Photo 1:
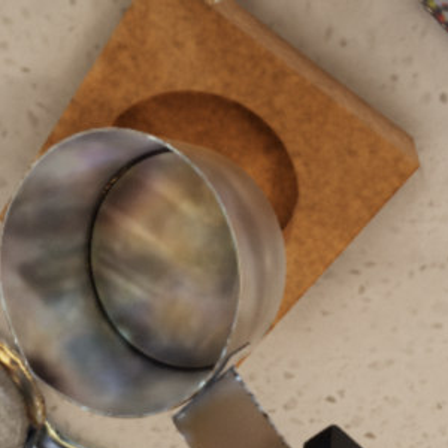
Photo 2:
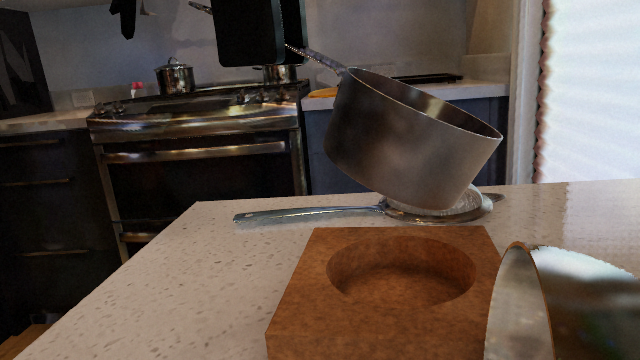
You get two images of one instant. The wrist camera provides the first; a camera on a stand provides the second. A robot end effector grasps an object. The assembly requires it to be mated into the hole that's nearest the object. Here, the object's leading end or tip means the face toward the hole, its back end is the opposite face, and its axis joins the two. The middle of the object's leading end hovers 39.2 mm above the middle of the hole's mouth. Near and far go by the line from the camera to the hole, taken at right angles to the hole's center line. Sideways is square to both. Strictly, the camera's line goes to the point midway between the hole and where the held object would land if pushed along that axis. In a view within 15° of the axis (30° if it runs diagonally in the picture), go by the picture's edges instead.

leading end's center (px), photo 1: (181, 260)
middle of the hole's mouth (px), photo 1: (192, 196)
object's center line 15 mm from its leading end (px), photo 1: (144, 268)
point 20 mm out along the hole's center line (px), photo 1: (179, 228)
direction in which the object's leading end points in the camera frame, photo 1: [0.43, -0.12, 0.89]
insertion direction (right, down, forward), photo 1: [0.11, -0.46, 0.88]
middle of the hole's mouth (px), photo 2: (398, 265)
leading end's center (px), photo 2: (387, 171)
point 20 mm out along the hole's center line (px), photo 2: (396, 217)
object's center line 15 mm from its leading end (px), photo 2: (406, 133)
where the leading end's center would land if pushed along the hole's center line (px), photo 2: (391, 269)
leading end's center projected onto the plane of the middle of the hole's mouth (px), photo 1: (206, 193)

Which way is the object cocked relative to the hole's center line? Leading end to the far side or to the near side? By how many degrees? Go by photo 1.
10.6 deg to the far side

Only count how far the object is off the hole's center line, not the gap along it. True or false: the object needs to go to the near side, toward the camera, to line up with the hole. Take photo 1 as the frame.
False

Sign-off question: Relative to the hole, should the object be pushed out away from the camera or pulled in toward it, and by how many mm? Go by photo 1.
Out away from the camera, 2 mm

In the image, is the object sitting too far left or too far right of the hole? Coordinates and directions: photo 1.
Right

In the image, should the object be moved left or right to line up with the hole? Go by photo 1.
Left
